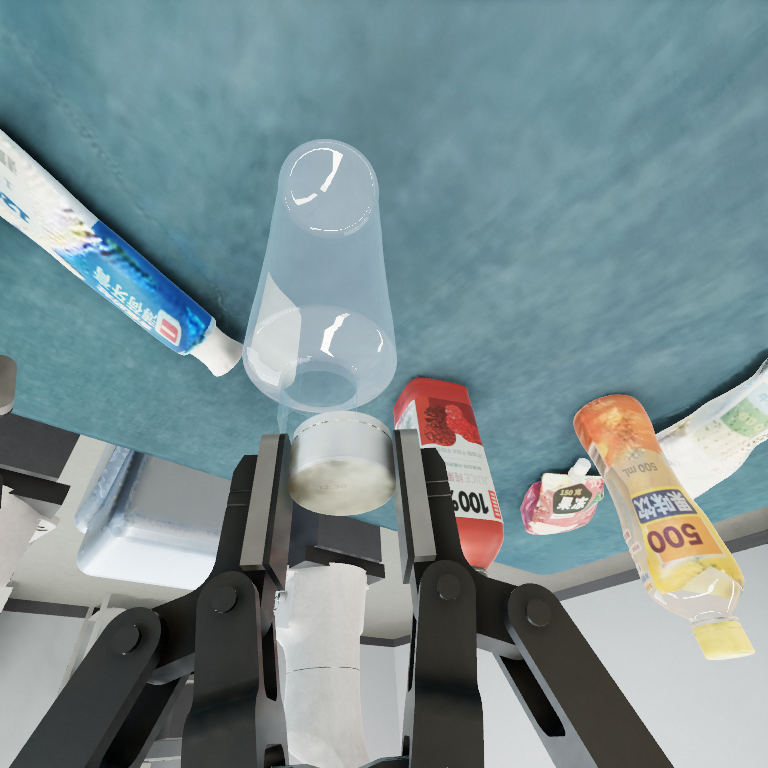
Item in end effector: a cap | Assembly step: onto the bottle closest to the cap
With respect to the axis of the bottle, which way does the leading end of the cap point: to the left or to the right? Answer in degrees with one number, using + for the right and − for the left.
0
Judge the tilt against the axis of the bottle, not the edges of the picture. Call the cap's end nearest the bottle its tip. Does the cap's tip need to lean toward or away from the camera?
It needs to lean toward the camera.
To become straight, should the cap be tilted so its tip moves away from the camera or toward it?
It should be tilted so its tip moves toward the camera.
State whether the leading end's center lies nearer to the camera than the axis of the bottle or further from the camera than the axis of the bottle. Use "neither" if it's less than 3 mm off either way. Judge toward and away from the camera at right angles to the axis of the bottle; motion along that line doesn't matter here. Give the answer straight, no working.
neither
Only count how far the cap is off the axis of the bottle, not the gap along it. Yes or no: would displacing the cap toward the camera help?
Yes
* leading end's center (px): (343,442)
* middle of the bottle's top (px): (318,427)
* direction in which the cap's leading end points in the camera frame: [-0.06, -0.72, 0.69]
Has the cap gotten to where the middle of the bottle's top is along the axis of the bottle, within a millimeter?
no
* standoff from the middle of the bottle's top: 4.2 mm
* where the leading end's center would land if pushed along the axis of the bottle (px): (343,431)
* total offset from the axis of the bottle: 8.1 mm
